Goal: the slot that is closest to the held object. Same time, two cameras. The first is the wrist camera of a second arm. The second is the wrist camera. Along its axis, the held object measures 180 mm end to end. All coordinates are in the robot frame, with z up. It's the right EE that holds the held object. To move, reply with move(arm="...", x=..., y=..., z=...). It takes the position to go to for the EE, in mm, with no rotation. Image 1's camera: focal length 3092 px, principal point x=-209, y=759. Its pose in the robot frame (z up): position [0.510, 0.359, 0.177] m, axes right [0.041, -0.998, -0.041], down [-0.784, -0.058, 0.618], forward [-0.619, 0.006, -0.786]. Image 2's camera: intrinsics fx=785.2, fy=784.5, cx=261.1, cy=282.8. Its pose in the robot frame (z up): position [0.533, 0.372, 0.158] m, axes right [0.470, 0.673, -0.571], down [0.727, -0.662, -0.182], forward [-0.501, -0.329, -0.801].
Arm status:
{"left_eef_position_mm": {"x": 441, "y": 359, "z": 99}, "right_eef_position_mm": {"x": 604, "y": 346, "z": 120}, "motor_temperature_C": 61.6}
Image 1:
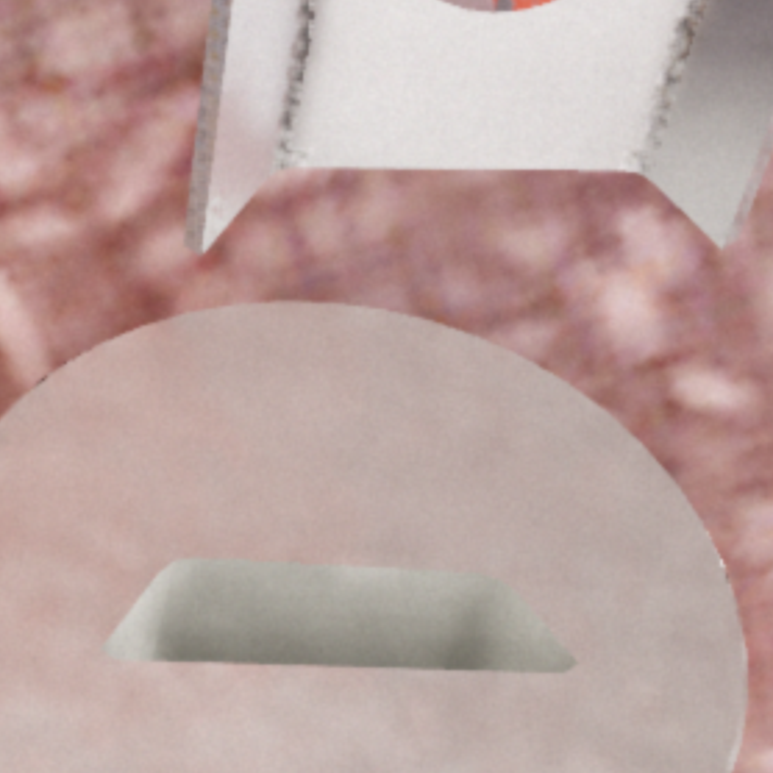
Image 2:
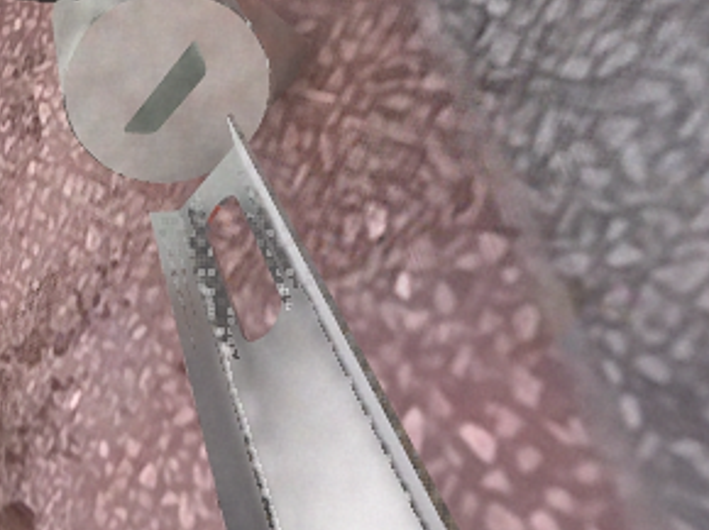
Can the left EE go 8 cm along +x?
move(arm="left", x=521, y=359, z=99)
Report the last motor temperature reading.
61.6 C
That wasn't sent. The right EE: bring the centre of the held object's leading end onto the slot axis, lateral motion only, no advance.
move(arm="right", x=604, y=346, z=120)
